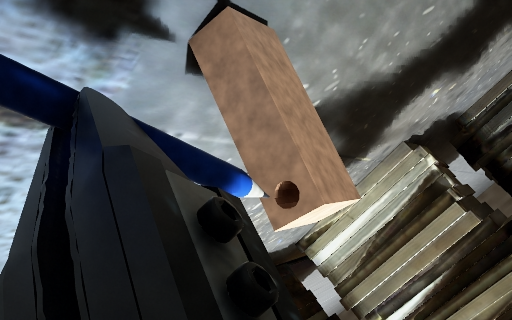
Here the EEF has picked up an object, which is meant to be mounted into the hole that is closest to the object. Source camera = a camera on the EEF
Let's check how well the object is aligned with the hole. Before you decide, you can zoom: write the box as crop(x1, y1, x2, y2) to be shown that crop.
crop(190, 150, 310, 270)
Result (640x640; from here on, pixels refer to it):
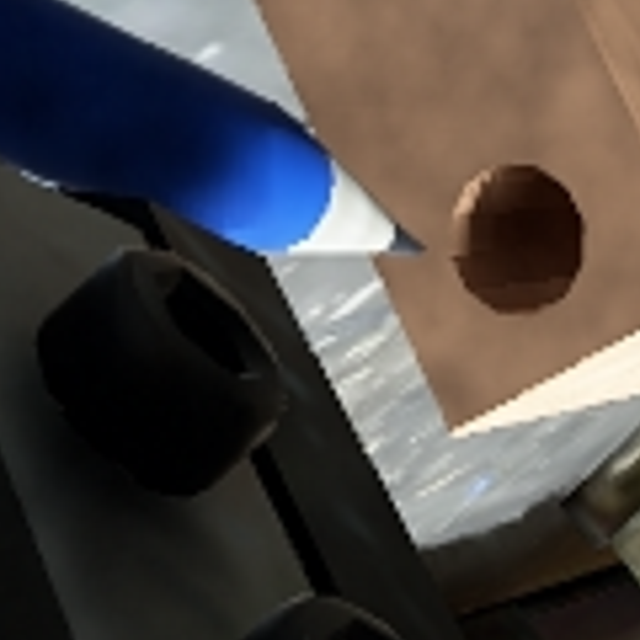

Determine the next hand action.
Tilt the object's rear end 17° down in the image and 4° toward the camera, pivoting on its leading end. Then slide it straight in.
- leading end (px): x=420, y=251
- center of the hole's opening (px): x=516, y=239
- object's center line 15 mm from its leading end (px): x=246, y=175
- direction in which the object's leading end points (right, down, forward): [0.58, 0.30, 0.76]
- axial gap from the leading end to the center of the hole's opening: 10.6 mm
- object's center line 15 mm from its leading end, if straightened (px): x=262, y=267
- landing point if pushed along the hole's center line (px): x=514, y=241
